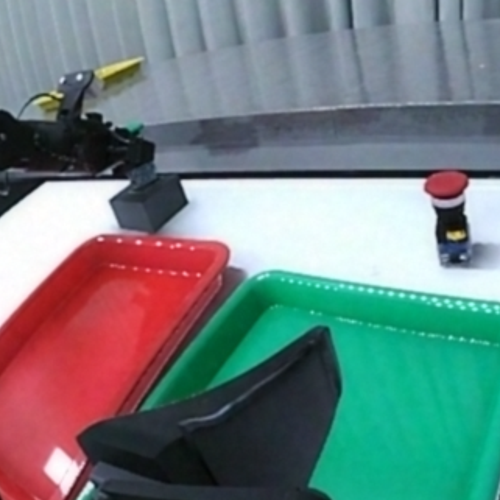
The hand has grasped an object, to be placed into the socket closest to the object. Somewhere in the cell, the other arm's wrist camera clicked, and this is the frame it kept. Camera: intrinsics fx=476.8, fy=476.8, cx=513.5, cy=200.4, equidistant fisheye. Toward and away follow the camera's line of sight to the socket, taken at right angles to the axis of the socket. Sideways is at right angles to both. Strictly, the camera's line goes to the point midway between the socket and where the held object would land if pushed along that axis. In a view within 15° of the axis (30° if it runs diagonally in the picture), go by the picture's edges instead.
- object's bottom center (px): [143, 180]
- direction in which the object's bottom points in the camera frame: [-0.03, 0.89, 0.45]
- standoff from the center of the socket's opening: 4 mm
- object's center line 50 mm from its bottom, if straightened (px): [130, 146]
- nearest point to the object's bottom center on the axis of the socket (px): [145, 181]
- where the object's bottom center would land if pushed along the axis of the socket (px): [144, 183]
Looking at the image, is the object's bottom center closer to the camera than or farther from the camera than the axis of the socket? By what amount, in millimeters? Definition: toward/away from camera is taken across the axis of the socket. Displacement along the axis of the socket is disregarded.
Unclear from this view: somewhere between 10 mm closer and 18 mm farther. A closer look or another angle would help.
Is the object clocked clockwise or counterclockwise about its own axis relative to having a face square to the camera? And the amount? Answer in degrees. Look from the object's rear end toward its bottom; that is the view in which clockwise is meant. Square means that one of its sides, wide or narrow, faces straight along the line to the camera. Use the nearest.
counterclockwise, 21 deg
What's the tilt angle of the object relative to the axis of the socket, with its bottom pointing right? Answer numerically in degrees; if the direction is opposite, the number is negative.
-6
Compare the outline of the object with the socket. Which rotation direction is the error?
Clockwise
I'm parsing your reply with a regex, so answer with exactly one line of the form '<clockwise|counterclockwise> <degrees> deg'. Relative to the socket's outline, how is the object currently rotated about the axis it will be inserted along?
clockwise 13 deg
